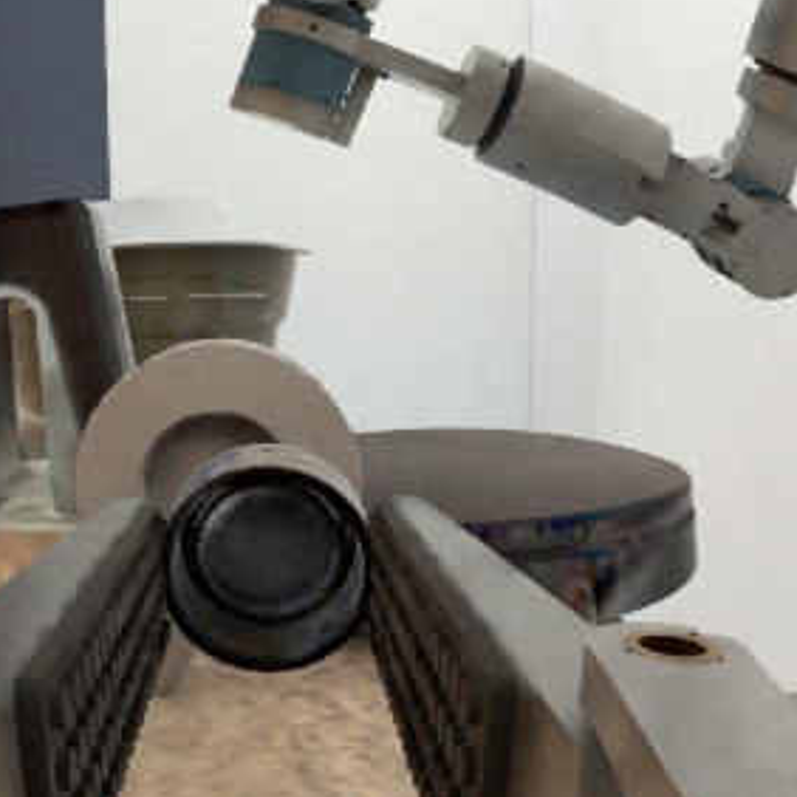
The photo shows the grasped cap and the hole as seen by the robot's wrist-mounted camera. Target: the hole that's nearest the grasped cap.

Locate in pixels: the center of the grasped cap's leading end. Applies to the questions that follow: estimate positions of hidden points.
(268, 539)
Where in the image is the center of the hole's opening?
(216, 488)
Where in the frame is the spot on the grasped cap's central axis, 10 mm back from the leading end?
(267, 562)
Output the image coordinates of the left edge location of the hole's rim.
(138, 489)
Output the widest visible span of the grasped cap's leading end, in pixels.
201 px
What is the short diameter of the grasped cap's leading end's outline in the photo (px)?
186 px
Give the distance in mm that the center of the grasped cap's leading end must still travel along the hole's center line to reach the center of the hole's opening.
Can't tell exactly when looking along the axis: roughly 33 to 53 mm. A look from the side would settle it.
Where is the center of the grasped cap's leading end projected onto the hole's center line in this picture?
(201, 557)
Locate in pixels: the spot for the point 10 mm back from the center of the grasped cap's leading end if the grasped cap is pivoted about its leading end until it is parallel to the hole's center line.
(268, 558)
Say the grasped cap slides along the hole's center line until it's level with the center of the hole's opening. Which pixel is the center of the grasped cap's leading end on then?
(267, 474)
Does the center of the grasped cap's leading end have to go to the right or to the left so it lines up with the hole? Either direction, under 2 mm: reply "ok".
left
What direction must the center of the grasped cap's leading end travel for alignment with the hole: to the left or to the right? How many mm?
left, 9.8 mm
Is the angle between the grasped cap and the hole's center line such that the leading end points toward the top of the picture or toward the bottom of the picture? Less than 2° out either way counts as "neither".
up
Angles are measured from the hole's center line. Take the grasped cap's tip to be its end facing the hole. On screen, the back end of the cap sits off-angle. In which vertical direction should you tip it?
Up
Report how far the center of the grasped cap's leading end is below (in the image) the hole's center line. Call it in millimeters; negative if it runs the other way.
-2.8
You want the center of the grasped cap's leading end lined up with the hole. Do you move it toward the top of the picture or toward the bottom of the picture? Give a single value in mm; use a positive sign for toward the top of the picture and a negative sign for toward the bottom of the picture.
-2.8
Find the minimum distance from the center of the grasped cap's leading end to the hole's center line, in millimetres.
10.2 mm
